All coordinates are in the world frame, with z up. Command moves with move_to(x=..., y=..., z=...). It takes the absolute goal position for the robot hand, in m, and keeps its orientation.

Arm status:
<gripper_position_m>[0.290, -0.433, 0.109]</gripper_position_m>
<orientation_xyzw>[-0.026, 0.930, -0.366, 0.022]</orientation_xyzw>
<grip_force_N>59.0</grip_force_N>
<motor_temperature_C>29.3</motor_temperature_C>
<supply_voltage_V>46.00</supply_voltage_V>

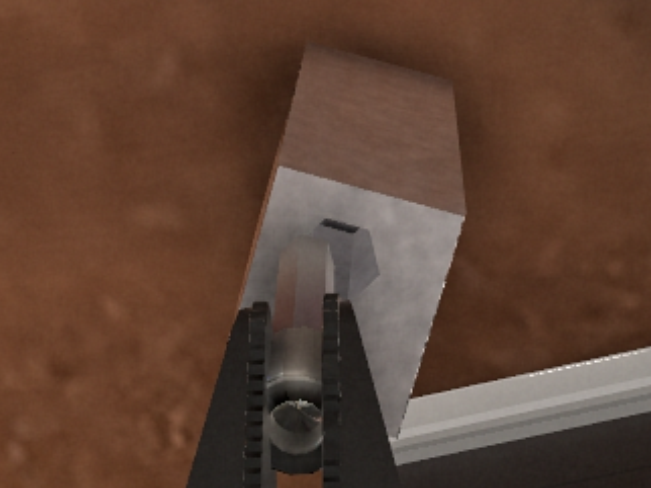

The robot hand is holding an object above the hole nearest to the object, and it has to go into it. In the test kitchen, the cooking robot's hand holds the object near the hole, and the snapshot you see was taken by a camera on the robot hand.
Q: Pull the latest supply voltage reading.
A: 46.00 V
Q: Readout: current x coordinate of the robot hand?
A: 0.290 m
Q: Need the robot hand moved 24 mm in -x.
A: move_to(x=0.266, y=-0.433, z=0.109)
